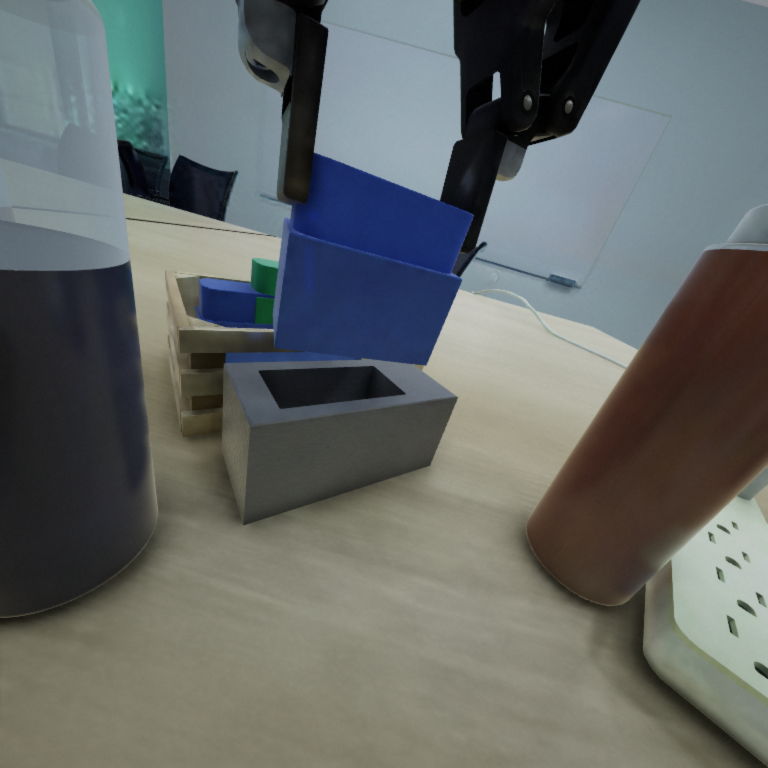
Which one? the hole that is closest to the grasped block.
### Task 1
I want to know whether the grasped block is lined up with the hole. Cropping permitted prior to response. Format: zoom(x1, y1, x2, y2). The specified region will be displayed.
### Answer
zoom(140, 140, 500, 500)
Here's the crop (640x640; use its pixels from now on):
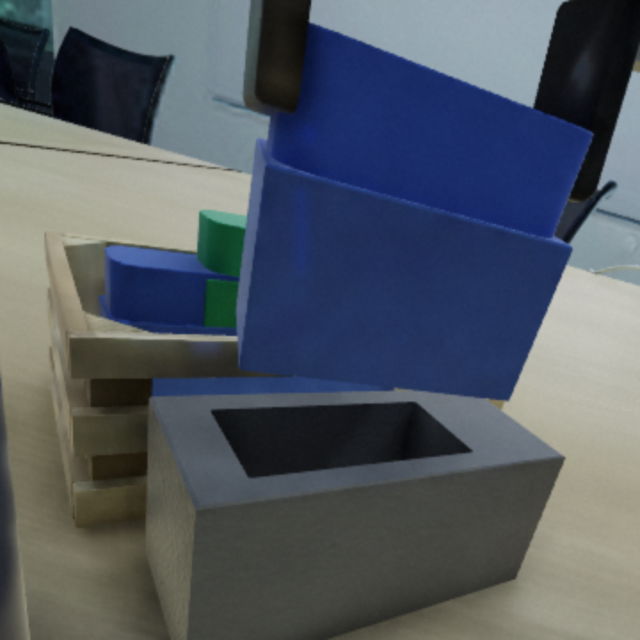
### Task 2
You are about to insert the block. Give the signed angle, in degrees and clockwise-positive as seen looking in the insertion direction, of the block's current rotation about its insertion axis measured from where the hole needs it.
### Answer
+15°
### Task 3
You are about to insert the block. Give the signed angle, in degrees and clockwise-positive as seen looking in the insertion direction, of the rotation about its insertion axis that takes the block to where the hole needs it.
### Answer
-15°
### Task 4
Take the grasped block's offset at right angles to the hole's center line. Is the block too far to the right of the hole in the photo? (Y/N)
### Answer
Y
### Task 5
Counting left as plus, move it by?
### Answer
2.2 mm
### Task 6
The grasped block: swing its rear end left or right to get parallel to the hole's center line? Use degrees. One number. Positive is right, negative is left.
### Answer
-3
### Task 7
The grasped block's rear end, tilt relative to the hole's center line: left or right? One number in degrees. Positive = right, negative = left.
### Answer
3
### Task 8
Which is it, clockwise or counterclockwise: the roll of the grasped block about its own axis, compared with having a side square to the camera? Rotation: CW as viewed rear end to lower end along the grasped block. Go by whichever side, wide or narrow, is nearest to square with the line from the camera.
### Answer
counterclockwise
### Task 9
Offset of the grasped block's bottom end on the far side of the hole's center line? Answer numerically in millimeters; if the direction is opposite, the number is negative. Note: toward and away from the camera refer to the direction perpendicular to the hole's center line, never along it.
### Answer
-4.8
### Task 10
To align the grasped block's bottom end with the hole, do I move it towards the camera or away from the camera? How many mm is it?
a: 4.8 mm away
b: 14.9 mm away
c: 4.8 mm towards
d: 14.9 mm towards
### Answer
a
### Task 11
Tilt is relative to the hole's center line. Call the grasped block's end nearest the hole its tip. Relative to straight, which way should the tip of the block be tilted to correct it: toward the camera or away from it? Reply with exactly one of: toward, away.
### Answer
toward
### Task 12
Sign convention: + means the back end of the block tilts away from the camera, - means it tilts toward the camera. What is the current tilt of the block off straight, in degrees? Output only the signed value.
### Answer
-4
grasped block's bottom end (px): [374, 355]
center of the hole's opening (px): [349, 432]
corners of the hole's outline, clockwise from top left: [209, 409], [415, 401], [474, 452], [248, 478]
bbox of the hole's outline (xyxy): [209, 401, 474, 478]
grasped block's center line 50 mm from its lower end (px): [434, 128]
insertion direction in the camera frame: [-0.25, 0.87, 0.43]
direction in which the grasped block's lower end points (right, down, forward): [-0.29, 0.82, 0.49]
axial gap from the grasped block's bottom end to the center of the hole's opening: 24.3 mm
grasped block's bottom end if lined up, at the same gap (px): [366, 347]
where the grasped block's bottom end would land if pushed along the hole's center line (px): [355, 442]
